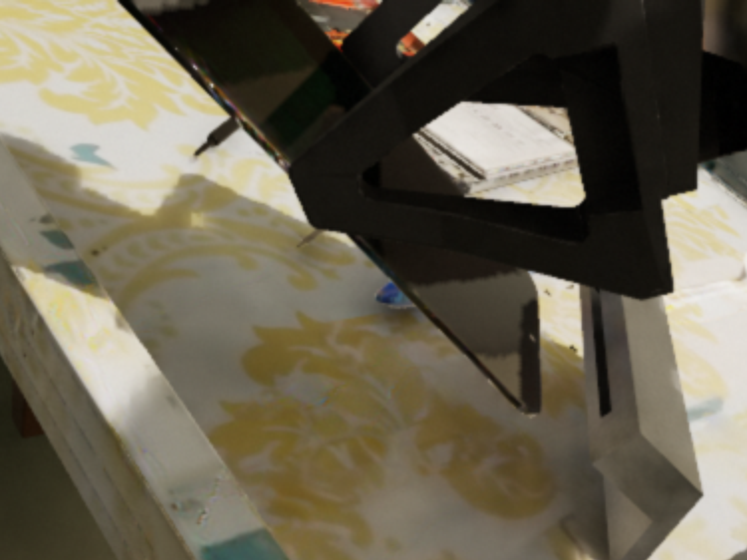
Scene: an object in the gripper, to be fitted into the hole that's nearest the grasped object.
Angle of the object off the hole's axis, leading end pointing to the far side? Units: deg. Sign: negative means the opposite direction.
3
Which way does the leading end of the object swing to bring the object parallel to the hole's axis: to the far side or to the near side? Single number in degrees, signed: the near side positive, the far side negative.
3
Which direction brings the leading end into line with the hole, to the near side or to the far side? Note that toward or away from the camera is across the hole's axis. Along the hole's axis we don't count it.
Far side
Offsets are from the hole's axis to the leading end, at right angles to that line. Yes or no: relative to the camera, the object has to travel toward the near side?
No
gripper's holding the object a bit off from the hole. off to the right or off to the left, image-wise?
to the left
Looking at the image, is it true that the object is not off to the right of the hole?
Yes
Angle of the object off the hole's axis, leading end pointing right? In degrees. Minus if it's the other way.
-3
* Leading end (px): x=538, y=349
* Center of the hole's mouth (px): x=599, y=340
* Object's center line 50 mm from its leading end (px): x=429, y=228
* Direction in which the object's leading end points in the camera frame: [0.66, 0.58, 0.47]
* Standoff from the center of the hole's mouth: 16.8 mm
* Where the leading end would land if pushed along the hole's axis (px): x=573, y=384
